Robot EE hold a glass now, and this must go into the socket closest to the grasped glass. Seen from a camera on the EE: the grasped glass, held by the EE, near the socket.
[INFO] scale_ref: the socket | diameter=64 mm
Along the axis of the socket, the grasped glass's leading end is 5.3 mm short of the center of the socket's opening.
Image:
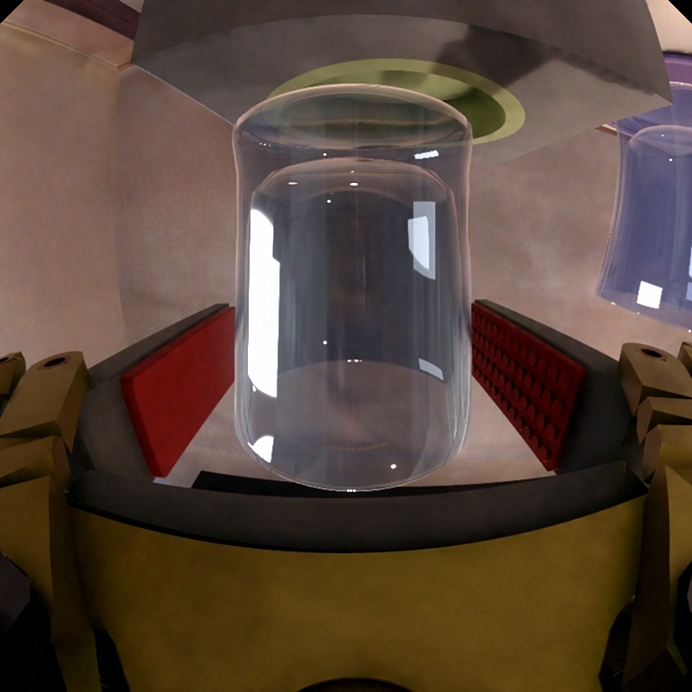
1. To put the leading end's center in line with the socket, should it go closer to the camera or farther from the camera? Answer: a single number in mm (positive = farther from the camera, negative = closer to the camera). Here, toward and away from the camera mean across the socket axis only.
+7.2
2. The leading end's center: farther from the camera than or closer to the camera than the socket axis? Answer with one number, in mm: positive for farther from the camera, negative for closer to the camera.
-7.2
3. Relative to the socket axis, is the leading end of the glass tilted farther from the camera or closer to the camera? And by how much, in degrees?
0°
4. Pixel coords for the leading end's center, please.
(352, 126)
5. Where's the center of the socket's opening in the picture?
(393, 118)
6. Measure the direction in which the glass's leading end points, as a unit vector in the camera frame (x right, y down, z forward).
[0.00, -0.93, -0.36]
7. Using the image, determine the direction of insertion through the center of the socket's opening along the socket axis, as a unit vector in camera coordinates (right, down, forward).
[0.00, -0.94, -0.35]
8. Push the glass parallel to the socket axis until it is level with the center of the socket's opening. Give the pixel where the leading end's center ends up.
(352, 109)
